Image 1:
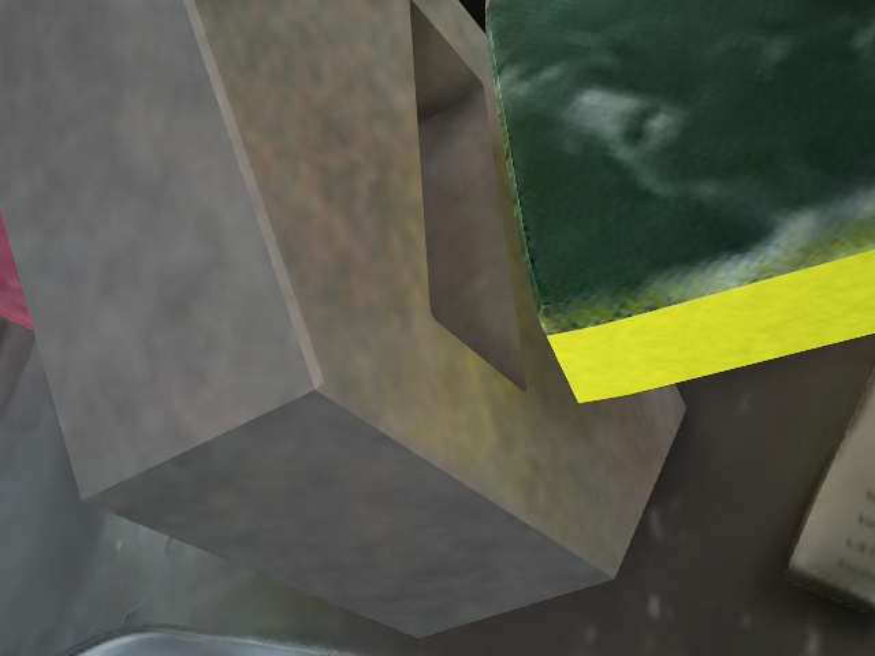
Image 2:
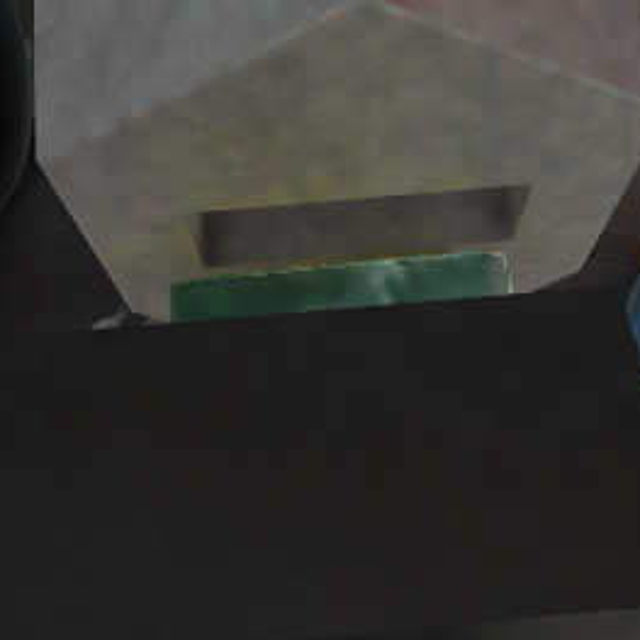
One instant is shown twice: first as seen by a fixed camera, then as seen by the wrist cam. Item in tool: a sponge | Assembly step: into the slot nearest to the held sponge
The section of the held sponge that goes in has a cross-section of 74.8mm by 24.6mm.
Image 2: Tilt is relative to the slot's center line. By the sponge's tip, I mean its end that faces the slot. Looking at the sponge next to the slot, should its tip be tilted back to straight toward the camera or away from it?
Its tip should be tilted back away from the camera.
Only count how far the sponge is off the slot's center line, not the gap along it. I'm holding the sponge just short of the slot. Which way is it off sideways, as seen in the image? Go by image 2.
Left.
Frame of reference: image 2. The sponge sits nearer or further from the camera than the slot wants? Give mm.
Further, 1.8 mm.
